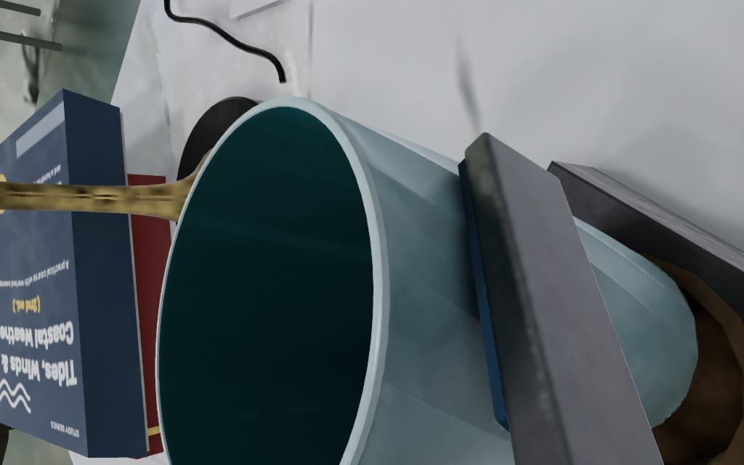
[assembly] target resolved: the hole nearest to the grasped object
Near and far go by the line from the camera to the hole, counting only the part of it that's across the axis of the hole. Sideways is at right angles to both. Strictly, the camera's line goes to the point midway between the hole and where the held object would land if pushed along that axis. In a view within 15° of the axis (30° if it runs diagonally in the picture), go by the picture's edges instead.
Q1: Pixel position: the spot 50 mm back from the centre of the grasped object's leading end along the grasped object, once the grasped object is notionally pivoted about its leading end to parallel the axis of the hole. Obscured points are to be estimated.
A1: (519, 366)
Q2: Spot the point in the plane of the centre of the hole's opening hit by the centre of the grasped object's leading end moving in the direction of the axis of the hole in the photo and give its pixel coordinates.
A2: (612, 337)
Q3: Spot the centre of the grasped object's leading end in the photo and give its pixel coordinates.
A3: (602, 340)
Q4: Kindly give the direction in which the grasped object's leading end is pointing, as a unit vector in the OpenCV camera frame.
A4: [0.77, 0.15, 0.62]
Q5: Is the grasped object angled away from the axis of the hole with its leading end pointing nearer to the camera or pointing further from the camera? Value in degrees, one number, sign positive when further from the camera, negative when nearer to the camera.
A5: -2
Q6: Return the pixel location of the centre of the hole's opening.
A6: (621, 375)
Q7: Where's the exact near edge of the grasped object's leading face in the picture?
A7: (690, 304)
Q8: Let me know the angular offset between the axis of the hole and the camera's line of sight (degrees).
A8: 25°
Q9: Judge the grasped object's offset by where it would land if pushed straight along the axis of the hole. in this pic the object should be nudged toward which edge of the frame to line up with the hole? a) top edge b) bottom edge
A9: b
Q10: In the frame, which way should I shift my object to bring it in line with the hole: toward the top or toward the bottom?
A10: bottom
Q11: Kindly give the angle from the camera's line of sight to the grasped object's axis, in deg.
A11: 30°
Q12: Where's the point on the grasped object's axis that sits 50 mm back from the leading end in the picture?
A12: (501, 333)
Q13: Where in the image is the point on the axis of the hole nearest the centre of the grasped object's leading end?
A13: (611, 379)
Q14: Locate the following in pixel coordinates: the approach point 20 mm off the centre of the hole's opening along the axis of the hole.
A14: (594, 387)
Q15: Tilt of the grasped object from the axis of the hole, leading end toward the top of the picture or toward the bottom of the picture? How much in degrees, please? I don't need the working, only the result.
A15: Down, 11°
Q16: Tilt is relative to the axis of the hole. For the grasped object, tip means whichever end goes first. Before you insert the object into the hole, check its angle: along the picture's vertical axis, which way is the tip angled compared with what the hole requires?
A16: Down
